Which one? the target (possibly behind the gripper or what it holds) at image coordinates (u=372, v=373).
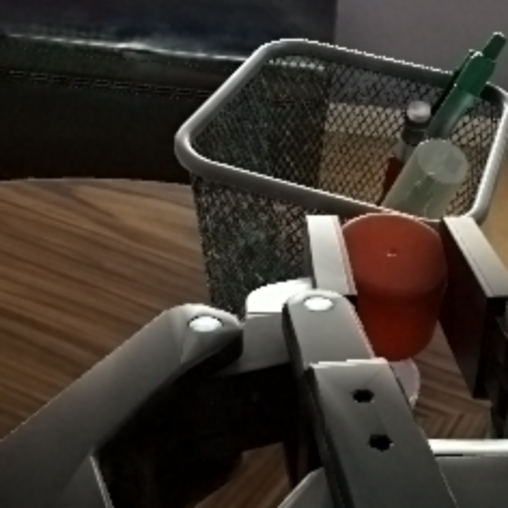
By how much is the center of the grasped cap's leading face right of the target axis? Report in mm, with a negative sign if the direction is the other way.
-2

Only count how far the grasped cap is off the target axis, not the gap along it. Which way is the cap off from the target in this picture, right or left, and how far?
Left, 2 mm

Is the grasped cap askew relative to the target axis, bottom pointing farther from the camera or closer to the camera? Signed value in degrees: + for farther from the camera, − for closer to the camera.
6

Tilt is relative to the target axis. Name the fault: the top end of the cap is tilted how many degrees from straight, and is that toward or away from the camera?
6 degrees toward the camera

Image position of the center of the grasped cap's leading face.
(378, 316)

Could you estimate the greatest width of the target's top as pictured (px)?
96 px

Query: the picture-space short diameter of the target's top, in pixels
71 px

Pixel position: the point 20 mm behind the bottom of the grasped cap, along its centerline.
(390, 256)

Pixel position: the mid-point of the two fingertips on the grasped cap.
(385, 257)

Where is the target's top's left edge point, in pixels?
(326, 361)

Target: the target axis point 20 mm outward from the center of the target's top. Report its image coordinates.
(386, 315)

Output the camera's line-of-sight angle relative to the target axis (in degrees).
42 degrees

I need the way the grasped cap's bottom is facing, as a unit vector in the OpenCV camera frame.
[-0.04, 0.70, 0.71]

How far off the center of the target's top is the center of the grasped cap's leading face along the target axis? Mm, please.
19 mm

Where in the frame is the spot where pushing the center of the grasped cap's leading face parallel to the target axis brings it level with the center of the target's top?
(365, 371)

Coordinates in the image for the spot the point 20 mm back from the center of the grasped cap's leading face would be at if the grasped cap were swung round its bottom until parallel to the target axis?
(393, 250)

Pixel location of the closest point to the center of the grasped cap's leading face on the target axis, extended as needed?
(386, 318)
